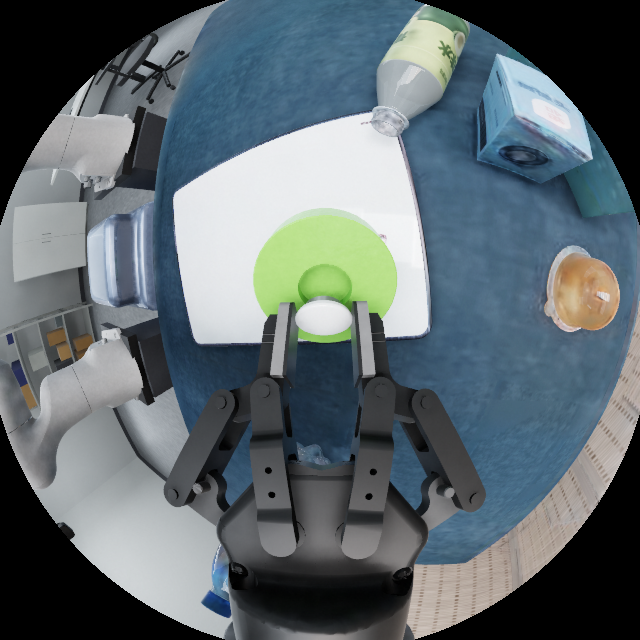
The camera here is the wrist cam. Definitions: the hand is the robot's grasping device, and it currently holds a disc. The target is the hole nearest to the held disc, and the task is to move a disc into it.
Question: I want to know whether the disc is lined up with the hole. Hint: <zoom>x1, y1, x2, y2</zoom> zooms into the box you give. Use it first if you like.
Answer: <zoom>260, 230, 380, 350</zoom>
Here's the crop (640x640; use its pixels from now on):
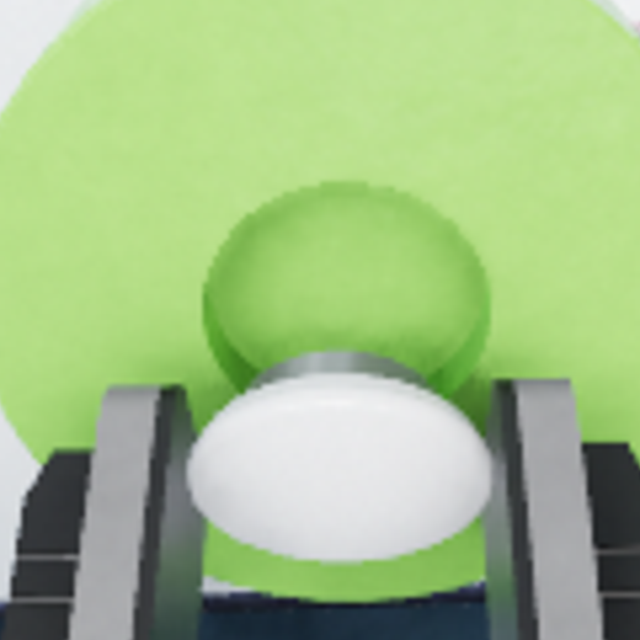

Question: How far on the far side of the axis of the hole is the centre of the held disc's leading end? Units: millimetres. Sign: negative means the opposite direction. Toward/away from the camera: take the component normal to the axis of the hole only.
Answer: 0

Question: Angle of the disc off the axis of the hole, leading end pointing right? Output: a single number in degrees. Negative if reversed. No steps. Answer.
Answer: -0.6

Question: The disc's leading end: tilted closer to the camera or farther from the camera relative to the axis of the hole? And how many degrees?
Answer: 21.2° closer

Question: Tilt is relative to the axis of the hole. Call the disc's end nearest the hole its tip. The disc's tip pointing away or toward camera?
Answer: toward
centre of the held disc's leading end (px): [340, 411]
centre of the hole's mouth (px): [346, 315]
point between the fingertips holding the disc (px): [339, 492]
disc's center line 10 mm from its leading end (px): [340, 500]
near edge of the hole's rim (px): [348, 182]
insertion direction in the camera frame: [0.03, -0.61, 0.79]
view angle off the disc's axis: 55.4°
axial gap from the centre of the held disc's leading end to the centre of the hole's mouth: 19 mm
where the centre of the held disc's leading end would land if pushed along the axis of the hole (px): [342, 311]
